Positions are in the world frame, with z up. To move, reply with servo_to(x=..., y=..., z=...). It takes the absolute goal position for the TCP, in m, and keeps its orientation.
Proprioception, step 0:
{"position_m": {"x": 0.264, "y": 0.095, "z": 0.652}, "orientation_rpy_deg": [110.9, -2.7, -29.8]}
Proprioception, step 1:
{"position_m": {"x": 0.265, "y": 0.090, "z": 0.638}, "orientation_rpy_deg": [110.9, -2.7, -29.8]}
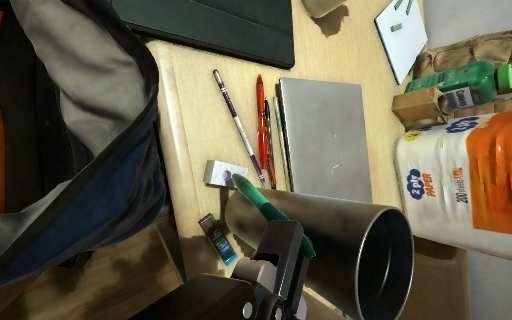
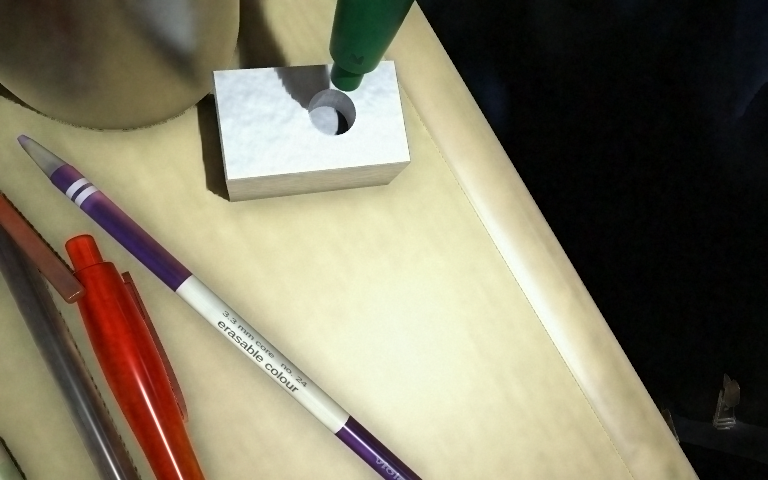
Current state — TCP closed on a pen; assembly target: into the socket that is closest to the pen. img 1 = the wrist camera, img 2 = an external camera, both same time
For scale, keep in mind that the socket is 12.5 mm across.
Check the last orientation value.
[110.9, -2.7, -29.8]
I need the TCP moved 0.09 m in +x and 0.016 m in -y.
servo_to(x=0.355, y=0.074, z=0.638)
